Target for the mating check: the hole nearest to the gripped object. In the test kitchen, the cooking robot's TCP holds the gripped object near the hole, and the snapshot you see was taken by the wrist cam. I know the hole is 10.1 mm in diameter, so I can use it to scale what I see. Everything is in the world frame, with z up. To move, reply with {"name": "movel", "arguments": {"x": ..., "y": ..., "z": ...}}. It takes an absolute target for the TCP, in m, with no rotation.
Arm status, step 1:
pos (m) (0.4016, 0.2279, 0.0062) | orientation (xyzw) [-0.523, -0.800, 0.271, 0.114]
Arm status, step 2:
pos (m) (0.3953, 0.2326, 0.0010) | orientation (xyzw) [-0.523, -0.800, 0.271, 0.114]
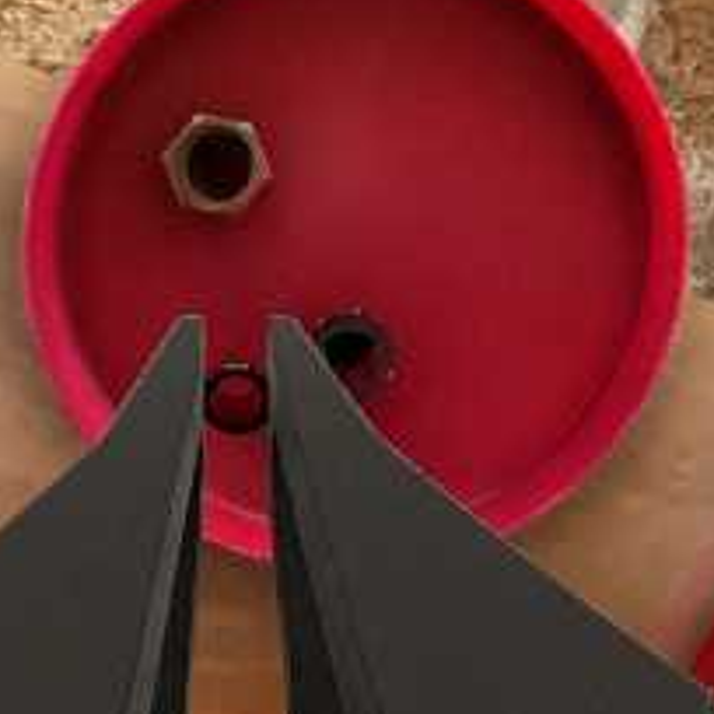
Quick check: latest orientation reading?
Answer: [-0.523, -0.800, 0.271, 0.114]

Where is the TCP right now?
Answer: (0.3953, 0.2326, 0.0010)
